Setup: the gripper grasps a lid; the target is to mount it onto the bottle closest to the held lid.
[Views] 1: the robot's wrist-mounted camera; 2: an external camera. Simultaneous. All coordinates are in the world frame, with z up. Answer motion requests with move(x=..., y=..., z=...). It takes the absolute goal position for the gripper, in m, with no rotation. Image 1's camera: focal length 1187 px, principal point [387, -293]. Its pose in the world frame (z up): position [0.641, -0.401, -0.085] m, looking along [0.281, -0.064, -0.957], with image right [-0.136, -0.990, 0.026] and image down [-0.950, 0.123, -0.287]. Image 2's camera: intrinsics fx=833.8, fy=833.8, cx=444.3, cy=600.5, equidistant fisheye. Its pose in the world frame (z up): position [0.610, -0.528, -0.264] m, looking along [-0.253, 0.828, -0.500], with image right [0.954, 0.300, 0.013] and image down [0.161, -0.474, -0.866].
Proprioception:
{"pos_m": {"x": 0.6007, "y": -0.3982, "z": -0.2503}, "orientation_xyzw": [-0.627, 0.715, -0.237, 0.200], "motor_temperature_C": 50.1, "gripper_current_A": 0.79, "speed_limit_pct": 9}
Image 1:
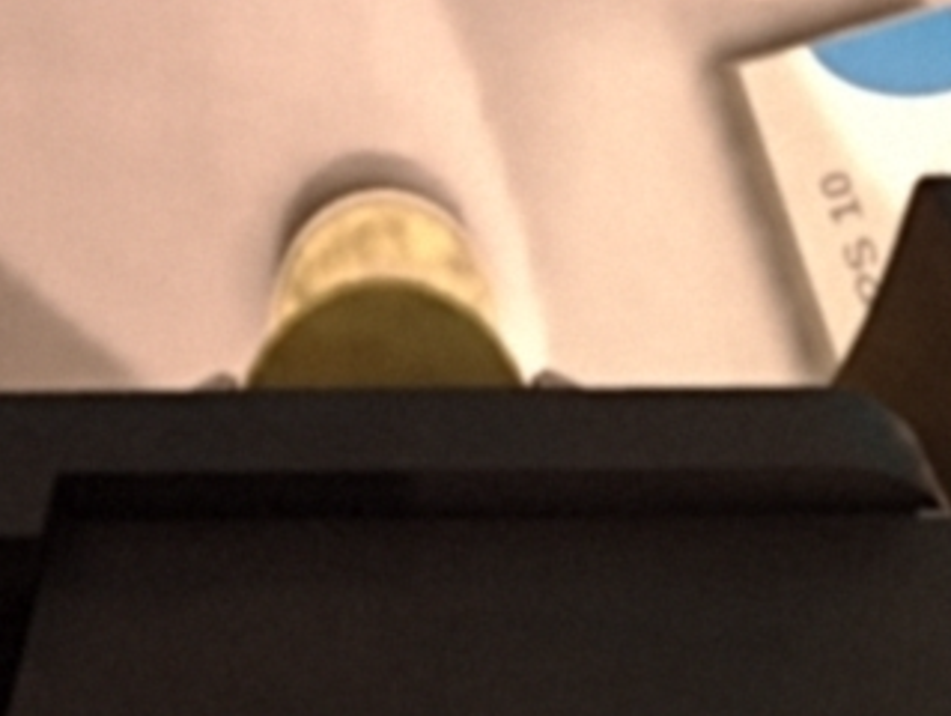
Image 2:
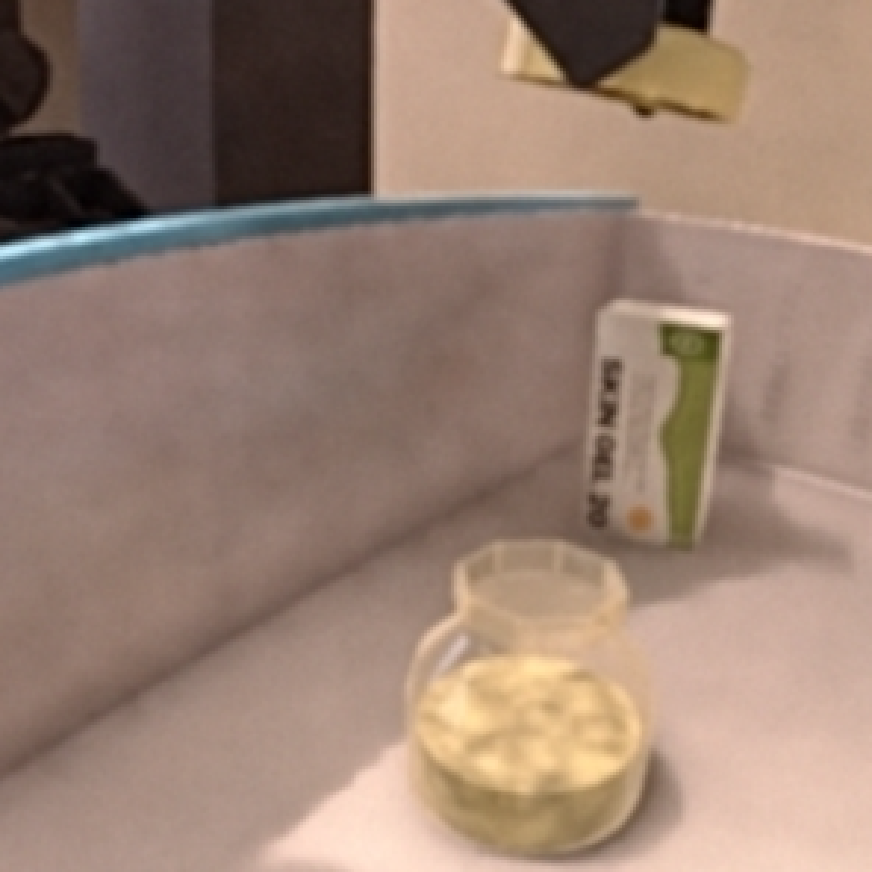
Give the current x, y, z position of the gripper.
{"x": 0.6007, "y": -0.3982, "z": -0.2503}

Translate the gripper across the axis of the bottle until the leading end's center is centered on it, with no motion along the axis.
move(x=0.5933, y=-0.4000, z=-0.2503)
